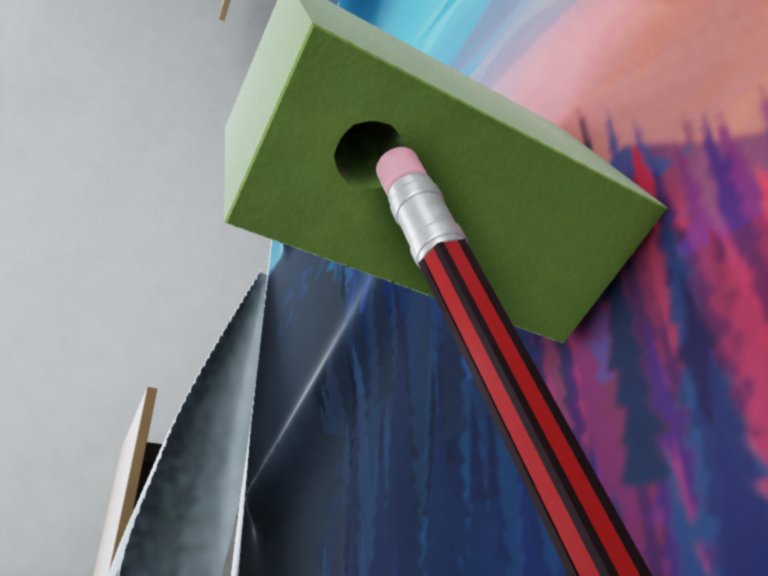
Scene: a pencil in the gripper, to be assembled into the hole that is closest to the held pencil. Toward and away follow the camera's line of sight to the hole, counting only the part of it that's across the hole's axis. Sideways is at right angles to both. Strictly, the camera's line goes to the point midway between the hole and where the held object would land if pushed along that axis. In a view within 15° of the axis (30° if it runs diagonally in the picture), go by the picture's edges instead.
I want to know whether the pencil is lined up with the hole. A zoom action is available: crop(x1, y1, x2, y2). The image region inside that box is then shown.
crop(290, 70, 500, 280)
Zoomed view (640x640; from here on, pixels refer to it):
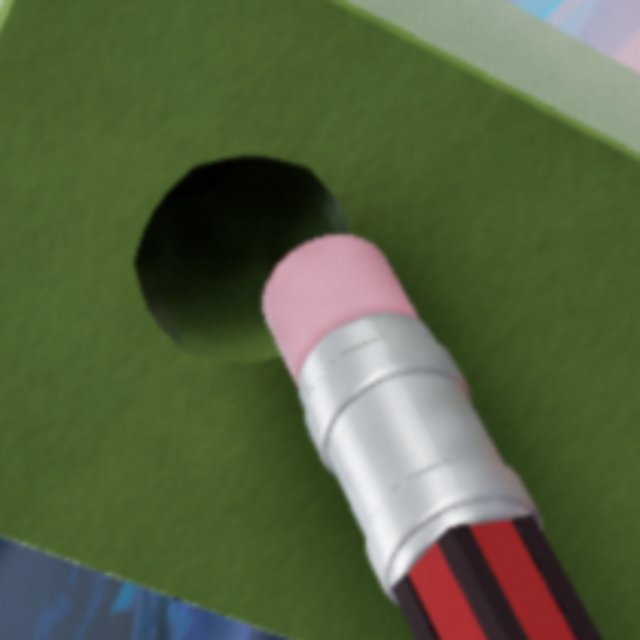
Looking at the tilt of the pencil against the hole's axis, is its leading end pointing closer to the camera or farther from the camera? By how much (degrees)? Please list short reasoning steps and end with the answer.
Leading end at (321, 281)
20 mm back along its center line: (457, 544)
If it were straight, that would be at (417, 445)
The difference has a component of 118.7 px farther from the camera
At about 18.17 px/mm, that's 118.7 / 18.17 = 6.5 mm
Its back end leans asin(6.5 / 20) = 19° that way, so its leading end points closer to the camera
So: closer, 19°
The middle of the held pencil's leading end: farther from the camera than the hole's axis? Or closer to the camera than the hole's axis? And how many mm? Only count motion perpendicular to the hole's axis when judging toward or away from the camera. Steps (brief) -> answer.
Leading end at (321, 281), hole at (246, 262)
Gap along the axis ≈ 1.0 mm
Pushed straight in, it lands at (317, 275)
Its miss has a component of 46.5 px farther from the camera
Scale that way ≈ 17.16 px/mm
Offset = 46.5 / 17.16 = 2.7 mm
So: farther, 2.7 mm
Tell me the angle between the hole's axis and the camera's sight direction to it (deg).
24°
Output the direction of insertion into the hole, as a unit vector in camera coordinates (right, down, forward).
[-0.20, -0.53, 0.82]
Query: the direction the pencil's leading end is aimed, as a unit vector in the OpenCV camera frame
[-0.31, -0.74, 0.59]
